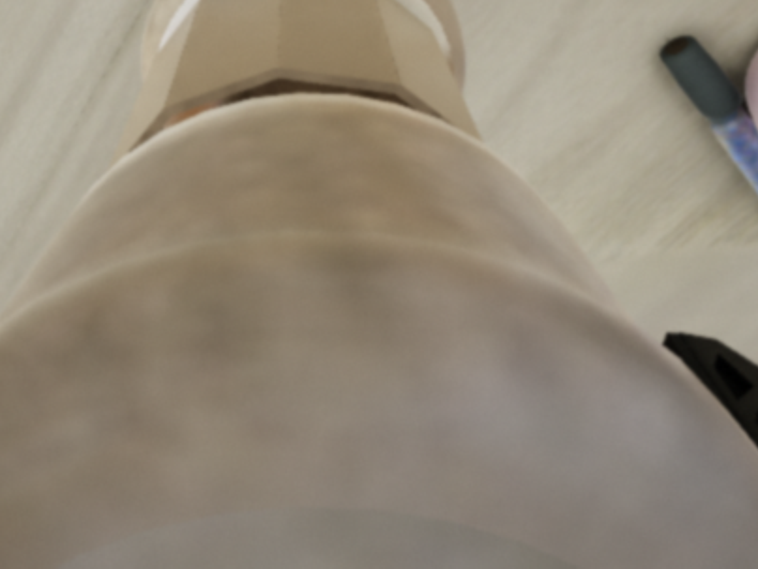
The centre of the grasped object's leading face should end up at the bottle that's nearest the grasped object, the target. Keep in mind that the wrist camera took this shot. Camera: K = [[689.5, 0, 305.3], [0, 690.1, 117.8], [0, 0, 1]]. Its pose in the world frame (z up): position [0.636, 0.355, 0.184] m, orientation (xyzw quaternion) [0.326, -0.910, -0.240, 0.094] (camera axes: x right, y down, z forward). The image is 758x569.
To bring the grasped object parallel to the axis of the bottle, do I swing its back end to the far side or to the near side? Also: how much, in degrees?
far side, 12.1 deg
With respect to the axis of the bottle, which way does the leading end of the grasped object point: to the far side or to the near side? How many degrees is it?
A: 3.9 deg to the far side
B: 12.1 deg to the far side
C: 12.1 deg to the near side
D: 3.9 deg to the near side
B
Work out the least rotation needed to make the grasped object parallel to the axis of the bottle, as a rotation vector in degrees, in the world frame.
[-9, -9, 0]
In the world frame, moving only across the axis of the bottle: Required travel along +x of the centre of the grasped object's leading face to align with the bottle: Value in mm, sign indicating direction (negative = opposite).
+0.8
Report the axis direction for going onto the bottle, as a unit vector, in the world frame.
[0.00, 0.00, -1.00]
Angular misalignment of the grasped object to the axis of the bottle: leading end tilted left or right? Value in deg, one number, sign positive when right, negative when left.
+0.8
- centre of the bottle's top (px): [302, 253]
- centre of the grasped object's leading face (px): [312, 351]
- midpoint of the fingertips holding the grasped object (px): [314, 373]
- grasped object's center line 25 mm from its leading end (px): [313, 538]
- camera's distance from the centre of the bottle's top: 9.8 cm
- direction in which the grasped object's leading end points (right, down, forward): [0.00, -0.30, 0.95]
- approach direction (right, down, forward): [-0.02, -0.50, 0.87]
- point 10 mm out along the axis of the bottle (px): [303, 306]
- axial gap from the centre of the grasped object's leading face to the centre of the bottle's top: 17.3 mm
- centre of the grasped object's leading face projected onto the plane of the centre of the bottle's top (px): [309, 254]
